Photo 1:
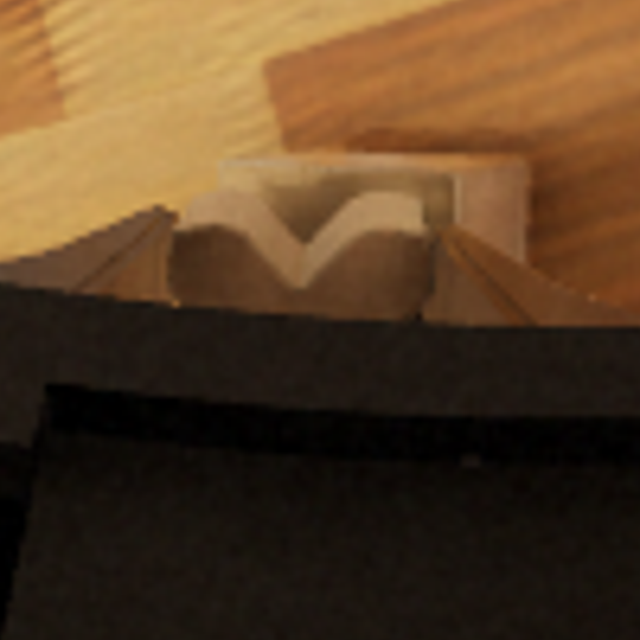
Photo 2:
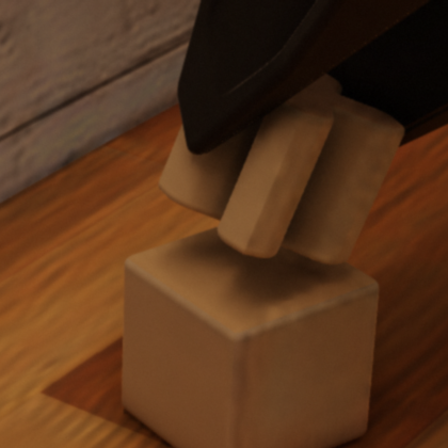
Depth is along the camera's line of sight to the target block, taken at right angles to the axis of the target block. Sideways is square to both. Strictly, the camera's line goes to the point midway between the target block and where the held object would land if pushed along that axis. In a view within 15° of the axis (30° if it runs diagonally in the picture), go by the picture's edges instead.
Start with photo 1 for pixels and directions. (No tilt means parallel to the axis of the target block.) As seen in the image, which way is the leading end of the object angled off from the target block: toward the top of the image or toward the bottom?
top
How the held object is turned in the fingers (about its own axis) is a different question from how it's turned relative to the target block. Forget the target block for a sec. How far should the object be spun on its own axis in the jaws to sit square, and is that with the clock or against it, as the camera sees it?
3 degrees with the clock
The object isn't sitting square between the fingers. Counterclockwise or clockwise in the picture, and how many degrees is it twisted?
Counterclockwise, 3°
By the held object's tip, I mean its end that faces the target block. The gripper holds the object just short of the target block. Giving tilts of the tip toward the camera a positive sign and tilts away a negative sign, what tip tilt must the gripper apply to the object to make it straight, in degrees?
+19°
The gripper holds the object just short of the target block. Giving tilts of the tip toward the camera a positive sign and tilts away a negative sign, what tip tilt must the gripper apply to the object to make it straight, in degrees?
+19°
